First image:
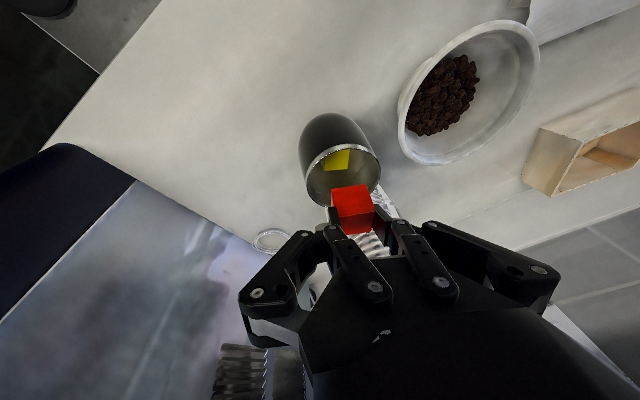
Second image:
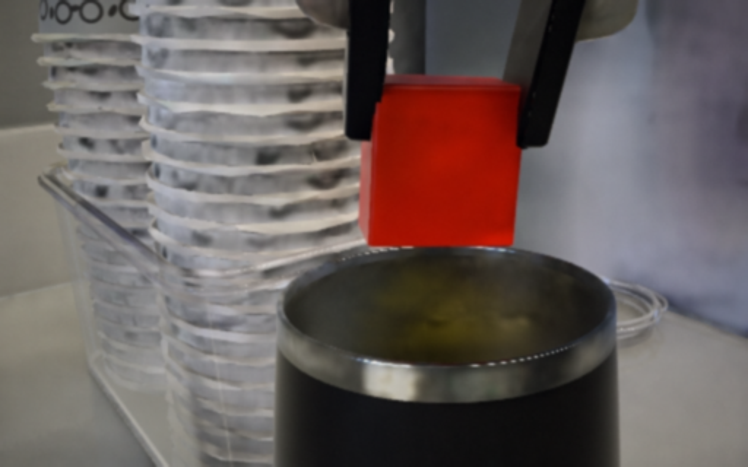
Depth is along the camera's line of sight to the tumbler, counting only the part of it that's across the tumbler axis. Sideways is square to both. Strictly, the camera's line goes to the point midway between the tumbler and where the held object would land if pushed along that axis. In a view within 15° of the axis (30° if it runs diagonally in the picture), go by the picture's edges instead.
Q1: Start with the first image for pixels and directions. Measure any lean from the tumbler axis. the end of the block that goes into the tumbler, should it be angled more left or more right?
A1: left
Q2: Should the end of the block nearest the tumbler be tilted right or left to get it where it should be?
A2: left
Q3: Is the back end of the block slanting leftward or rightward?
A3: It slants leftward.
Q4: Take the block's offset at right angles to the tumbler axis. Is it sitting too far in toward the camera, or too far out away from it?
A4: Too far out away from it
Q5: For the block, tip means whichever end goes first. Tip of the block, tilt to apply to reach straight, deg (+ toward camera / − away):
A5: -5°
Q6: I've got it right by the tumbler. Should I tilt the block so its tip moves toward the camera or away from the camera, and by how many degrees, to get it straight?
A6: Tip away from the camera, 5°
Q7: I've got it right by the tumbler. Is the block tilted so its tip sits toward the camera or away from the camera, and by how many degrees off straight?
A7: Tip toward the camera, 5°
